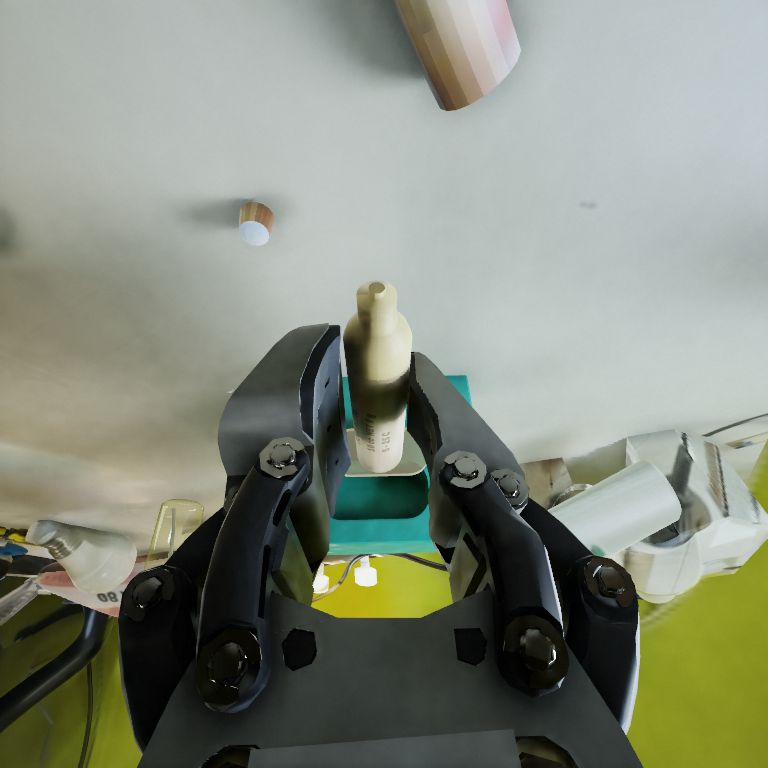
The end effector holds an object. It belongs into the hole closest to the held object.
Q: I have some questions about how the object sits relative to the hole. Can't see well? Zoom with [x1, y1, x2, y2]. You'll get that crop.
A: [190, 230, 600, 640]
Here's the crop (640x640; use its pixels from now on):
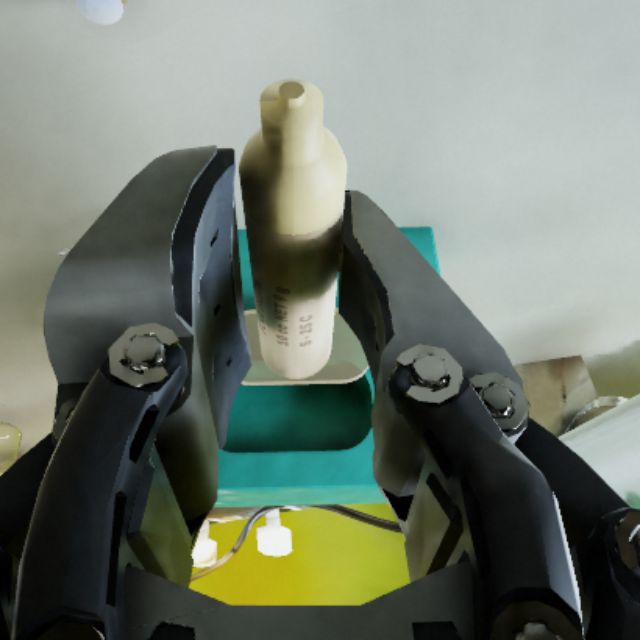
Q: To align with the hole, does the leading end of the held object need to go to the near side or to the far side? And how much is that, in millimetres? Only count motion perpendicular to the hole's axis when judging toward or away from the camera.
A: Near side, 15 mm
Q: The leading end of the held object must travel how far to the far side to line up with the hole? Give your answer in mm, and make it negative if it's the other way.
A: -15
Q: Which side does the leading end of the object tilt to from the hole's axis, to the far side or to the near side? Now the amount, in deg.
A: 0 degrees
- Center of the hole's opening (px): (288, 404)
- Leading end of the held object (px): (296, 347)
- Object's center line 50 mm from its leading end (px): (294, 237)
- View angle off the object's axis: 25 degrees
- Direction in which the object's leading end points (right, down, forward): [0.00, 0.57, 0.82]
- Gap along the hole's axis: 1 mm
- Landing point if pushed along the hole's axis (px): (296, 348)
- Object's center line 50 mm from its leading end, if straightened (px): (294, 238)
